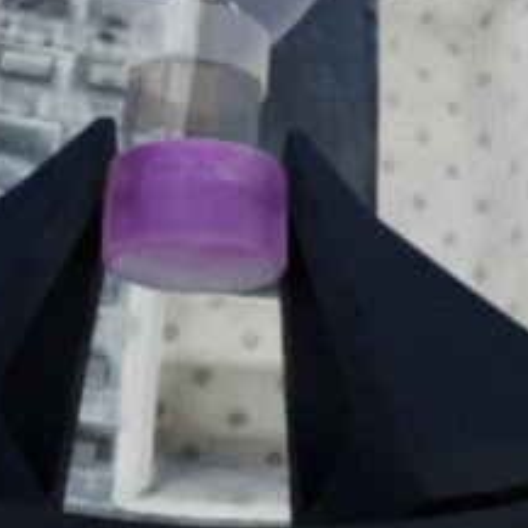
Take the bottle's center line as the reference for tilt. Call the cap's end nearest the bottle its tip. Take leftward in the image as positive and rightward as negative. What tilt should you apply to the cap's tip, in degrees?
-2.9°
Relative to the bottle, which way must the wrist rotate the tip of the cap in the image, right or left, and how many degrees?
Right, 2.9 degrees
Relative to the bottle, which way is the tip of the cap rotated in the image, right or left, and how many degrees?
Left, 2.9 degrees
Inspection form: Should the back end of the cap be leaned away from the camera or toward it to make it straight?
The back end should be leaned 9.9° away from the camera.
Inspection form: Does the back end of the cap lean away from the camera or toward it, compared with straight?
The back end leans 9.9° toward the camera.
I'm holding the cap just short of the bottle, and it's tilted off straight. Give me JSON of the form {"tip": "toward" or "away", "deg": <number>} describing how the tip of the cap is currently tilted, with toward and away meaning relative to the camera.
{"tip": "away", "deg": 9.9}
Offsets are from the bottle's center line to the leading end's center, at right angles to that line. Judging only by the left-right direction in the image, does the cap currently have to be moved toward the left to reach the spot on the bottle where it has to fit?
Yes
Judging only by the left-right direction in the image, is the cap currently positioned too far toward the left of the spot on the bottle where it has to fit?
No
